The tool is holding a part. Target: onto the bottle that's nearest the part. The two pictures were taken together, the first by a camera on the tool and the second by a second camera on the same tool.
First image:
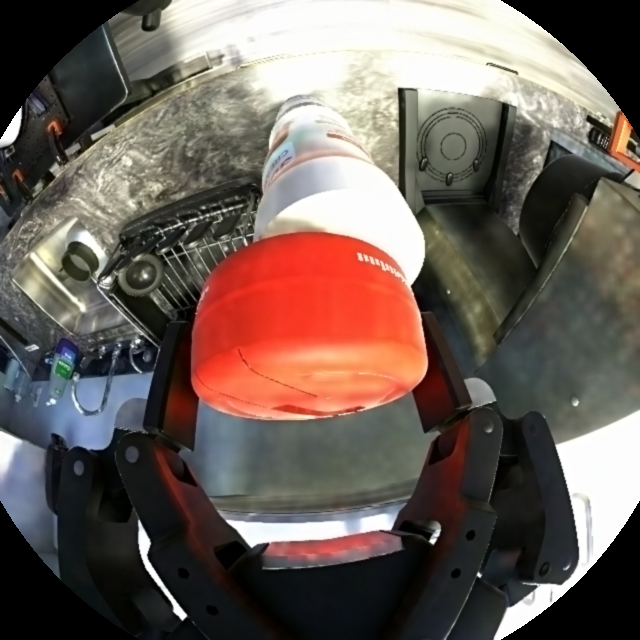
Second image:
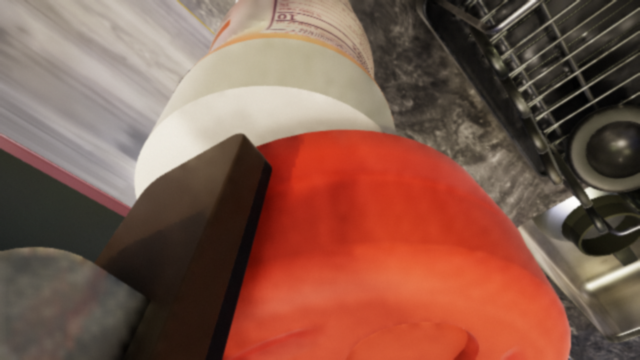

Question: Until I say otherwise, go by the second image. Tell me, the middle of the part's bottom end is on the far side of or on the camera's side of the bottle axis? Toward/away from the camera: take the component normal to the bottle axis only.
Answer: Far side
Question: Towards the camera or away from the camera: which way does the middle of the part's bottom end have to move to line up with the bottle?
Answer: Towards
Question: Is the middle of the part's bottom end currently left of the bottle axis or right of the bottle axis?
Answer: Right
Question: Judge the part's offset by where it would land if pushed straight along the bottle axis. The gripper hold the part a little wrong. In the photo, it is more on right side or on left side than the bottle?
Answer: Right side
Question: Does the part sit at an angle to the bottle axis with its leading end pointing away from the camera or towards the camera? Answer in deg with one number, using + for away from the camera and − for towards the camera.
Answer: 3
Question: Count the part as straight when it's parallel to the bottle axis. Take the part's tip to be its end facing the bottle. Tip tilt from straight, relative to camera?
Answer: 3° away from the camera.
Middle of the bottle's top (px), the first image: [339, 273]
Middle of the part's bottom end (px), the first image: [304, 313]
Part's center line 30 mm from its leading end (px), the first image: [311, 396]
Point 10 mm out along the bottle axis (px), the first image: [344, 293]
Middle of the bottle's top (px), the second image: [275, 209]
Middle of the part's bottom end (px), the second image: [332, 265]
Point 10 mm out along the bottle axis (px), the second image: [272, 238]
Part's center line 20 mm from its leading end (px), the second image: [345, 343]
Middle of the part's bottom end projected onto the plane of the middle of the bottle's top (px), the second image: [330, 230]
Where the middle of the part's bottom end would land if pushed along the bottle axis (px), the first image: [302, 289]
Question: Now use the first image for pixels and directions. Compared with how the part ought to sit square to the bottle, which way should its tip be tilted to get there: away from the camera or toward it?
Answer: Away from the camera
